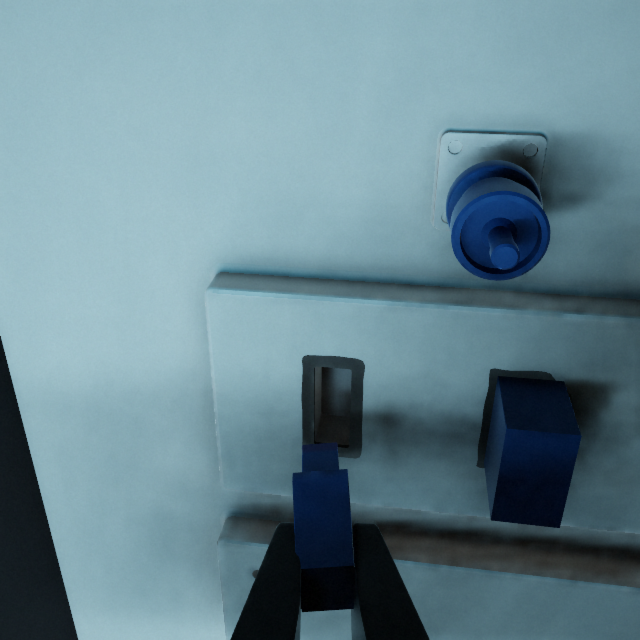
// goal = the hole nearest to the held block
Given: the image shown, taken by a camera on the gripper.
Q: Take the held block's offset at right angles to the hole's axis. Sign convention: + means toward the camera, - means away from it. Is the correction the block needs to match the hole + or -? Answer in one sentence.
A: The correction is +.
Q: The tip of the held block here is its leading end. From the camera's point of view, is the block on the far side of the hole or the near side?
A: The far side
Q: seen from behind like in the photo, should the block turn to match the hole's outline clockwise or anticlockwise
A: clockwise
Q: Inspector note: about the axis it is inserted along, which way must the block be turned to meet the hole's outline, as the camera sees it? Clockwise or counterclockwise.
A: clockwise
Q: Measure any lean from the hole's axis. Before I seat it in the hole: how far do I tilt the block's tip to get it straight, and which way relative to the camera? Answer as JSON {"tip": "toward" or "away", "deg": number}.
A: {"tip": "toward", "deg": 3}
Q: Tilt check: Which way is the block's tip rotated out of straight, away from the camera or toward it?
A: The tip is rotated 3° away from the camera.
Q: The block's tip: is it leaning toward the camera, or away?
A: away
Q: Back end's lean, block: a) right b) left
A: a
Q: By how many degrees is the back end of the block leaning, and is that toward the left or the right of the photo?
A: 9°, toward the right.
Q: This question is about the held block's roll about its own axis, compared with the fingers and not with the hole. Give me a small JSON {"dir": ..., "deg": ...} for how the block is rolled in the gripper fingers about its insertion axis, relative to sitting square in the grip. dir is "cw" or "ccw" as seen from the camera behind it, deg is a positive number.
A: {"dir": "ccw", "deg": 6}
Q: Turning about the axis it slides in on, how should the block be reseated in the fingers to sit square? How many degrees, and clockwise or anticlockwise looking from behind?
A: 6 degrees clockwise
